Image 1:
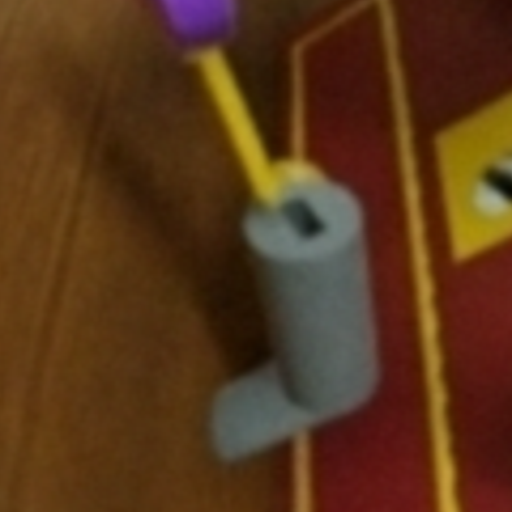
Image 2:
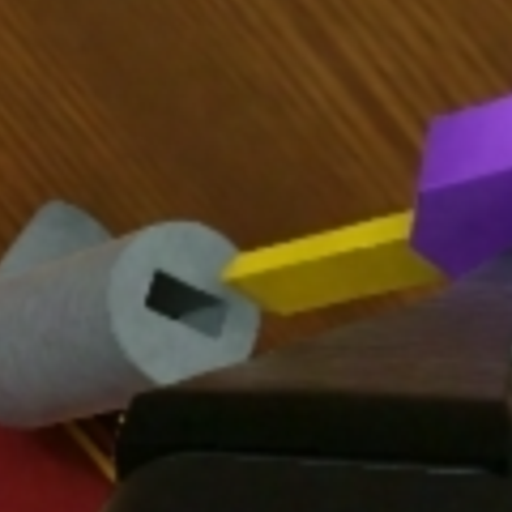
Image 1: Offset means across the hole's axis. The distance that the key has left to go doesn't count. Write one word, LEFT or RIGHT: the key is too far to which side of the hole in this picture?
LEFT
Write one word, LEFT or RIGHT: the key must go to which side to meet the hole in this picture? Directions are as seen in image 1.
RIGHT
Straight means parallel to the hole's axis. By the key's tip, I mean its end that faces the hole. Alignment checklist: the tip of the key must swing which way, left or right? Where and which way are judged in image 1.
left
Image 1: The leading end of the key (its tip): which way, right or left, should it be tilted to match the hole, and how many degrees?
Left, 10°
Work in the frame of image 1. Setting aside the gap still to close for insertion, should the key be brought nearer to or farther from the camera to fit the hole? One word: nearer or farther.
nearer
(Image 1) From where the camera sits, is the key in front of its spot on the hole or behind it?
behind
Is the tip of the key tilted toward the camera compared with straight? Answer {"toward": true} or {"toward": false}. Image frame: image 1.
{"toward": true}
